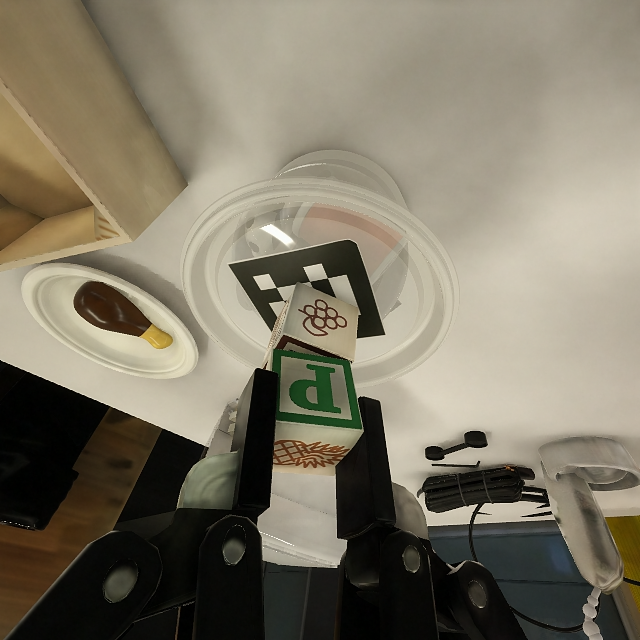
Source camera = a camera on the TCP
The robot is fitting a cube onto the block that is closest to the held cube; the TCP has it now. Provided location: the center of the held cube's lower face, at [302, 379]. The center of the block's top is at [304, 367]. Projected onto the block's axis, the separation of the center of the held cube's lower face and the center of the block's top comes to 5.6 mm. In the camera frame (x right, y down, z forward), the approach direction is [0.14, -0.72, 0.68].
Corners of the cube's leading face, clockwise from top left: [271, 346], [350, 359], [327, 406], [257, 398]
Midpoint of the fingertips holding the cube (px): [310, 396]
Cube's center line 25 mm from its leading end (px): [304, 439]
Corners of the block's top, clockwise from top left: [281, 332], [355, 361], [322, 394], [258, 372]
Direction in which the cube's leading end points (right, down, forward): [-0.07, -0.63, 0.77]
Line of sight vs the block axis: 56.2°
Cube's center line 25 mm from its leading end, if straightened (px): [288, 443]
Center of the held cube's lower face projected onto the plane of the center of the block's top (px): [304, 367]
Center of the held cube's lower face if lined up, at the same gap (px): [301, 379]

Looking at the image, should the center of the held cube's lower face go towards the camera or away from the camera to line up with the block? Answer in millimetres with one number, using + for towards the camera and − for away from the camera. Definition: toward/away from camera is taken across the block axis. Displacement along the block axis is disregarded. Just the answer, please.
+0.3

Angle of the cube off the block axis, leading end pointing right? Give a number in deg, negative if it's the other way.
-10.5

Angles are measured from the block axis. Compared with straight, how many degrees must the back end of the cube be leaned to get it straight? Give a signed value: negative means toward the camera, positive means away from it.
+9.7°

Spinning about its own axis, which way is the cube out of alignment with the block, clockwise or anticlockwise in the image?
It's out anticlockwise.

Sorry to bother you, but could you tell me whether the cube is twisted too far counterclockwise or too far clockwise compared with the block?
Counterclockwise

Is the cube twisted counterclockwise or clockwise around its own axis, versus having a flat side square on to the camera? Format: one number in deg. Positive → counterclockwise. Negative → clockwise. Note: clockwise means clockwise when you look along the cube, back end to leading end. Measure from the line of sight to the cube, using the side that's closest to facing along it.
-15.8

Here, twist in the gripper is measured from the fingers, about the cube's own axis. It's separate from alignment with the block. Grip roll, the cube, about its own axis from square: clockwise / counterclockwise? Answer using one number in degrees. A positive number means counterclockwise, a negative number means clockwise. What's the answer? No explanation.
+8.5
